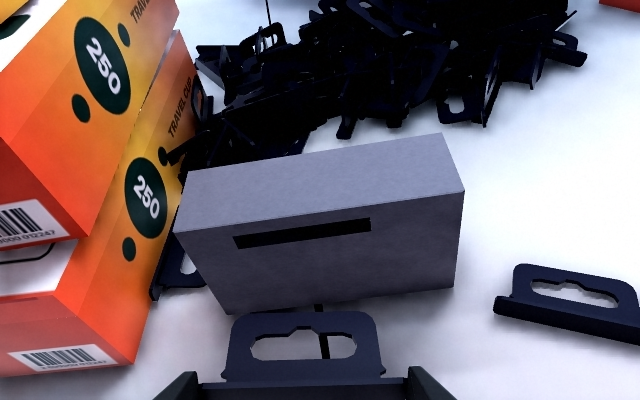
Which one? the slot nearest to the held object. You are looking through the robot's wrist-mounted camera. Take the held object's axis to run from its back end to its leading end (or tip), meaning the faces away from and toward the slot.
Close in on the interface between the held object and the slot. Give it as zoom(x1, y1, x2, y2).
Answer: zoom(190, 100, 490, 400)
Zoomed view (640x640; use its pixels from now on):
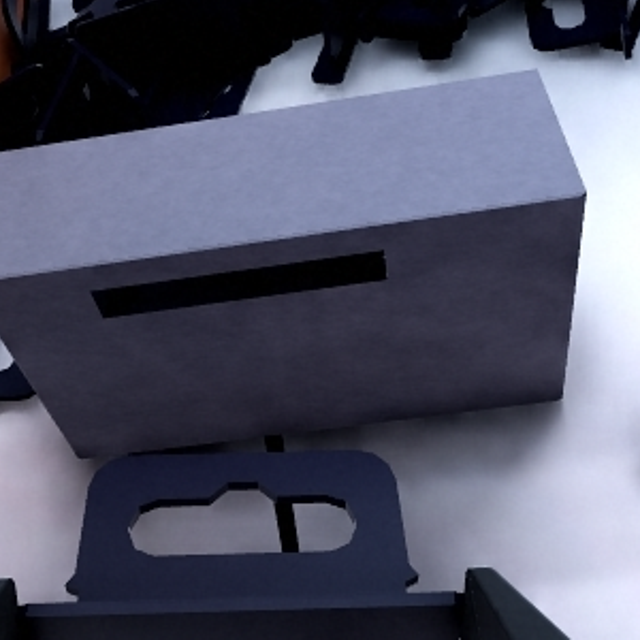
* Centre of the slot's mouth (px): (239, 285)
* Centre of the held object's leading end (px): (243, 456)
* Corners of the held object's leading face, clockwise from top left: (105, 456), (379, 449), (378, 457), (106, 463)
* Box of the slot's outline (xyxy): [89, 250, 387, 318]
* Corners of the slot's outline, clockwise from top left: (89, 291), (383, 250), (387, 279), (103, 318)
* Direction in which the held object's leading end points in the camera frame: [-0.03, -0.63, 0.78]
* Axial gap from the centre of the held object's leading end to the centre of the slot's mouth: 28 mm
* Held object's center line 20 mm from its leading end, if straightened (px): (245, 604)
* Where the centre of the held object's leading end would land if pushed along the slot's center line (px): (240, 297)
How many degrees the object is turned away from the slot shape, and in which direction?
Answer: 10° clockwise
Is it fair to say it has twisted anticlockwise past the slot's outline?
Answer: No
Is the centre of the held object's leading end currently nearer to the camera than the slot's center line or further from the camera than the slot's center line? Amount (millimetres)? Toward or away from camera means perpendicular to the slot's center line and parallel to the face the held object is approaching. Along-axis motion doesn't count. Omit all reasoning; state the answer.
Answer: Further, 3 mm
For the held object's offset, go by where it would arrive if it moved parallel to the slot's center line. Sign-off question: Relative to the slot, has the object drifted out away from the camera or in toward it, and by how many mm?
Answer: Out away from the camera, 3 mm
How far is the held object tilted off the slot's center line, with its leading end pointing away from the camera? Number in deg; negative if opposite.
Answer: 7
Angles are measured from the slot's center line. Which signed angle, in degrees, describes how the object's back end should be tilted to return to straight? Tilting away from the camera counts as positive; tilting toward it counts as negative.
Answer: +7°
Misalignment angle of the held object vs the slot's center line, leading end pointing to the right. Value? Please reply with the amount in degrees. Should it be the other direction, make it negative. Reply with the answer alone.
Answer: 1
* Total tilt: 7°
